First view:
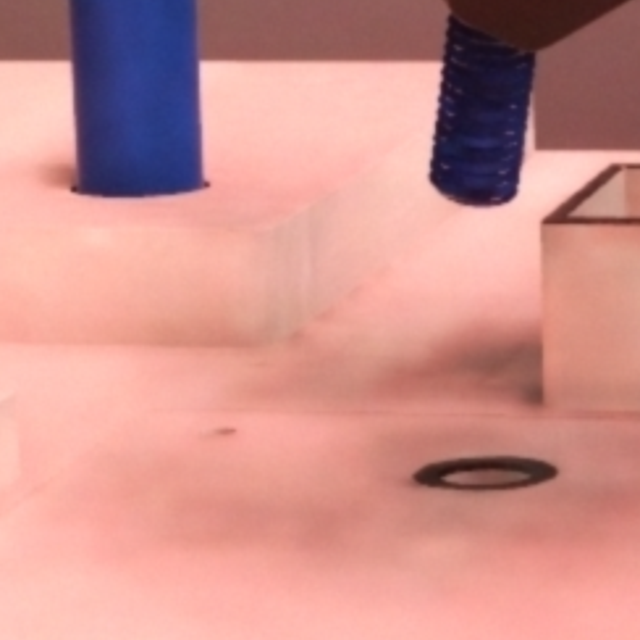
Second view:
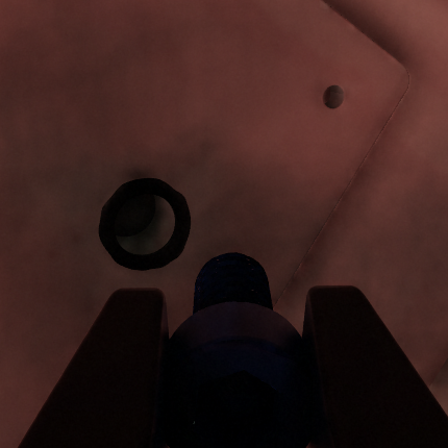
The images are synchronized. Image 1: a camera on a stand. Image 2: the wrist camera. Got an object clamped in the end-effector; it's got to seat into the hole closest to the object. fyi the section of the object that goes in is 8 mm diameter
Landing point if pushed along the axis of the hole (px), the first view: (479, 467)
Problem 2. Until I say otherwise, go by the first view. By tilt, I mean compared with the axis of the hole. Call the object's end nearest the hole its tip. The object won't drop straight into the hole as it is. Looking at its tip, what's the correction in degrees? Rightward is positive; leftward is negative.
+7.8°
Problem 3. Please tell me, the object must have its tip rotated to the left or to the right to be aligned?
To the right.
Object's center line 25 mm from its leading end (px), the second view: (237, 395)
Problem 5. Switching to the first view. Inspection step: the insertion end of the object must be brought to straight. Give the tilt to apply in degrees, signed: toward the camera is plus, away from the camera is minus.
19.5°
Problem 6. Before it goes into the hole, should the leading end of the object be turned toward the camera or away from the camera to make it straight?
toward
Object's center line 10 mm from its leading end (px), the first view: (486, 85)
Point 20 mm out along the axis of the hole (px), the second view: (194, 270)
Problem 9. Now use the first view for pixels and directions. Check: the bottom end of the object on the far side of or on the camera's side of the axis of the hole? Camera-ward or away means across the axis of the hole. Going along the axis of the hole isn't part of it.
Far side
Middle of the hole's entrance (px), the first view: (485, 473)
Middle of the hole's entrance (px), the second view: (145, 225)
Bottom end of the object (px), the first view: (473, 186)
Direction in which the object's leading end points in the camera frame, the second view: [-0.01, -0.27, 0.96]
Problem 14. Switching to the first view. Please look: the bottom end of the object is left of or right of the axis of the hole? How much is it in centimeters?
Left, 0.1 cm
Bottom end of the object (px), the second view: (231, 285)
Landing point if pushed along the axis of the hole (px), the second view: (163, 226)
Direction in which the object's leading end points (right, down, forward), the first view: [-0.09, 0.82, 0.56]
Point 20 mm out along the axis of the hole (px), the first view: (480, 251)
